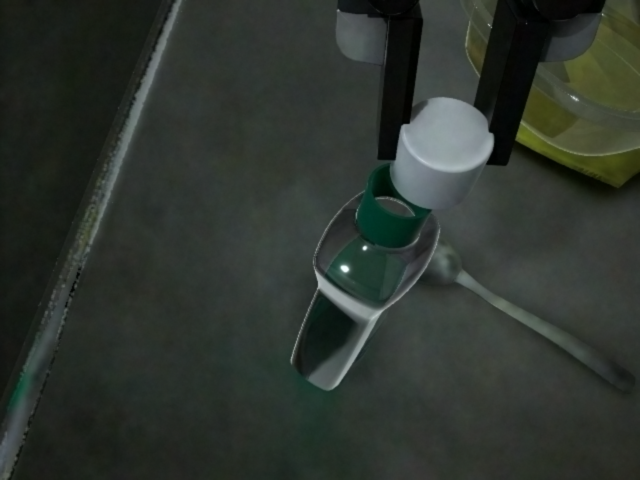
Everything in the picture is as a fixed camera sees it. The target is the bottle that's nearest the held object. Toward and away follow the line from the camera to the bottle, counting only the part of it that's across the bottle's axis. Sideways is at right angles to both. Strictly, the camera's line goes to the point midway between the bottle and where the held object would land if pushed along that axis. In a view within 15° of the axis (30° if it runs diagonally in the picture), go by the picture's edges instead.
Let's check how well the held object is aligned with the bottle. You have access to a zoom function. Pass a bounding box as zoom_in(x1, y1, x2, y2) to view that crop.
zoom_in(310, 60, 530, 280)
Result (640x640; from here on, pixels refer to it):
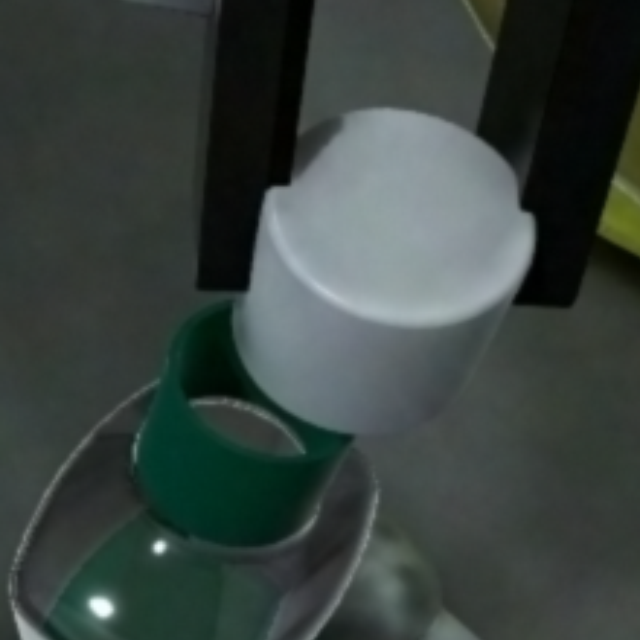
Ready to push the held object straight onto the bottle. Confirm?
No. Tilt the held object's back end 3° to the right and 7° further from the camera, pivoting on its lower end. Shift the held object 5 mm to the left and 4 mm nearer to the camera. Then slide it straight on.
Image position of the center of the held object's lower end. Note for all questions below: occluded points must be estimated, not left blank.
[354, 330]
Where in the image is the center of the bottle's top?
[269, 377]
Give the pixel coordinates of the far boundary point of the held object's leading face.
[394, 241]
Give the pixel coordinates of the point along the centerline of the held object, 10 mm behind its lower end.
[379, 266]
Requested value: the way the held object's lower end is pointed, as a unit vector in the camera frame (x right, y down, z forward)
[-0.03, 0.45, 0.89]
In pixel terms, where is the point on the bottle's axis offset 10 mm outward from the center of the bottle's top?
[299, 311]
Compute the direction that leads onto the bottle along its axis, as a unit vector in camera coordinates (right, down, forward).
[-0.14, 0.52, 0.84]
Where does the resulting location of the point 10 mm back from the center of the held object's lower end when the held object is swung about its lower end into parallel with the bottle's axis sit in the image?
[389, 259]
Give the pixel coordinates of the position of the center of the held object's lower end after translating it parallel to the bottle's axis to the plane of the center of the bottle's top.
[333, 370]
